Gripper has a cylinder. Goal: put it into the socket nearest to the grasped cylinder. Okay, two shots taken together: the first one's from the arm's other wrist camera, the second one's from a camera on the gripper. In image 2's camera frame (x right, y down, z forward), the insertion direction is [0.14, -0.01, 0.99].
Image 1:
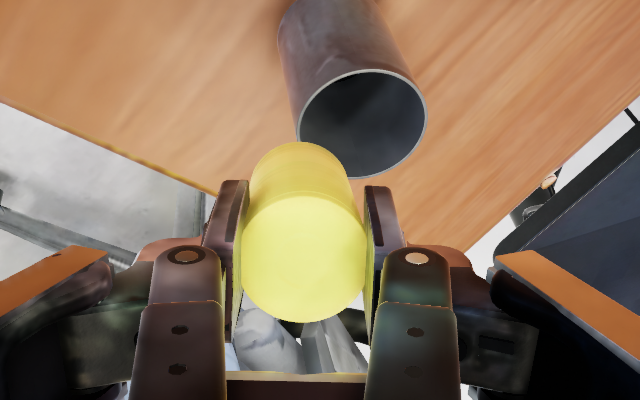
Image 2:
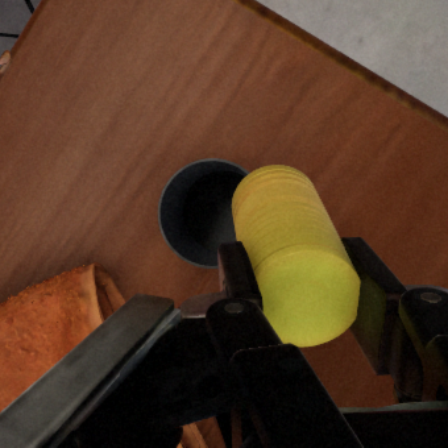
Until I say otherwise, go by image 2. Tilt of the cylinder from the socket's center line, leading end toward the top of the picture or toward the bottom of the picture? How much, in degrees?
up, 25°
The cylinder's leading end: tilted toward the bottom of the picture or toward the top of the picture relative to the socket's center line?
up
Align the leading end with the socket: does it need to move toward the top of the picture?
no
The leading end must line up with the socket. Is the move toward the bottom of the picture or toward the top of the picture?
down
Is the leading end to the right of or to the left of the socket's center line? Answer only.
right
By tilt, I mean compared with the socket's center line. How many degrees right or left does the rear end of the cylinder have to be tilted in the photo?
7° left.
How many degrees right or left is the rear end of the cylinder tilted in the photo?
7° right.
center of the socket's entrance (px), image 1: (362, 127)
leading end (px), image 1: (299, 190)
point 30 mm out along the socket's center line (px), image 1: (382, 186)
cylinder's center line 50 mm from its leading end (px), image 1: (302, 247)
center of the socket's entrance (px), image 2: (211, 213)
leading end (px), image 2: (274, 204)
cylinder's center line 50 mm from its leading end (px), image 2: (299, 282)
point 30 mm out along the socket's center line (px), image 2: (203, 215)
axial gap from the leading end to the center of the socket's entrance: 25.7 mm
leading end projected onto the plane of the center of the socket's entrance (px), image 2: (273, 204)
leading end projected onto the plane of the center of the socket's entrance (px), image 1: (288, 139)
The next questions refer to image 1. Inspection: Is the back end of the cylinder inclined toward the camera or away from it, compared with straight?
The back end is inclined 26° toward the camera.
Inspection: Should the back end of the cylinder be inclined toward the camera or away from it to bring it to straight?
The back end should be inclined 26° away from the camera.
